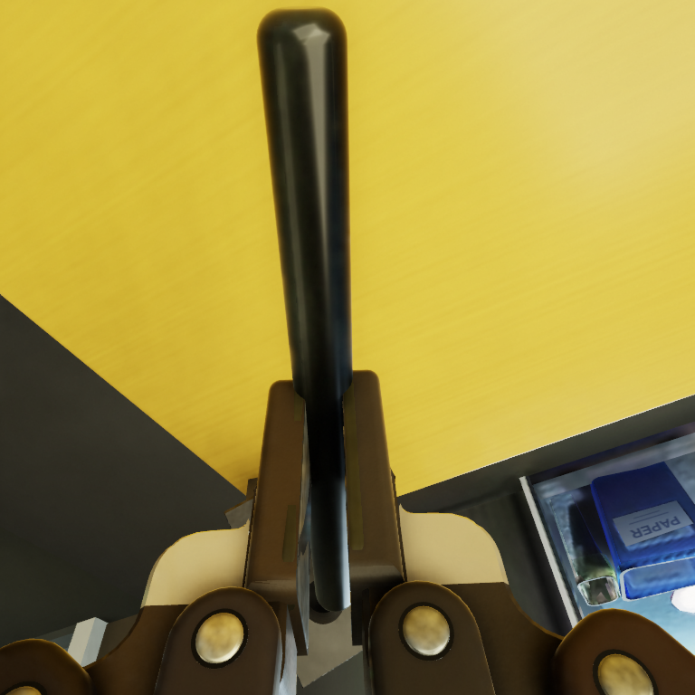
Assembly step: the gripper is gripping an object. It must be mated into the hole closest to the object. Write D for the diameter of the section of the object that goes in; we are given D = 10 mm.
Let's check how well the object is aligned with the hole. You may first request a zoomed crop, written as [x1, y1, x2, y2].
[280, 475, 500, 695]
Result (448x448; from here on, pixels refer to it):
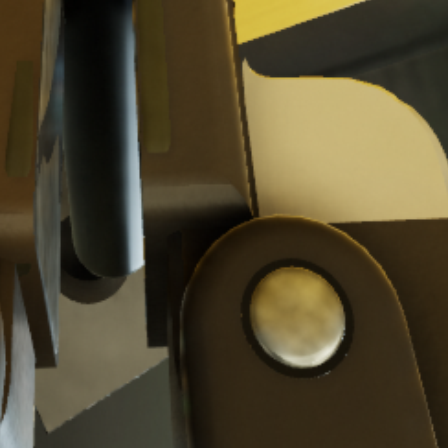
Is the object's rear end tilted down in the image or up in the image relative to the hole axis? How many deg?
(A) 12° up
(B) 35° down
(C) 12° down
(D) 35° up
D
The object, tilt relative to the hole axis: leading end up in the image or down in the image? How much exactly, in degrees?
35° down
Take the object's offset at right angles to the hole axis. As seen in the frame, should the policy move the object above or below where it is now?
Below
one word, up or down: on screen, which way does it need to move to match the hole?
down
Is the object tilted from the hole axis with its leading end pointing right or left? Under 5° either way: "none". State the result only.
none
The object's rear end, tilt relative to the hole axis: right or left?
left
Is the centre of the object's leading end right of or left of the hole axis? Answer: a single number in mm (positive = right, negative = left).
3
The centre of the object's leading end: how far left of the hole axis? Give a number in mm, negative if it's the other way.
-3
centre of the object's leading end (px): (114, 246)
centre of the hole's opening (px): (89, 256)
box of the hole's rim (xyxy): [46, 210, 131, 303]
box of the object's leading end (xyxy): [77, 211, 151, 284]
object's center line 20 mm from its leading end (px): (109, 155)
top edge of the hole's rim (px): (89, 209)
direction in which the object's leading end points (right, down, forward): [0.02, 0.80, 0.60]
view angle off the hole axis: 8°
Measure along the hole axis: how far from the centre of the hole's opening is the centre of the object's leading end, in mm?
Hard to tell when looking along the axis: about 0 to 9 mm. A look from the side would help.
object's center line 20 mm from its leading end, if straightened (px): (118, 274)
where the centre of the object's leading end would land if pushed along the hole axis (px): (113, 239)
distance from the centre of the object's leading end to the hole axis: 4 mm
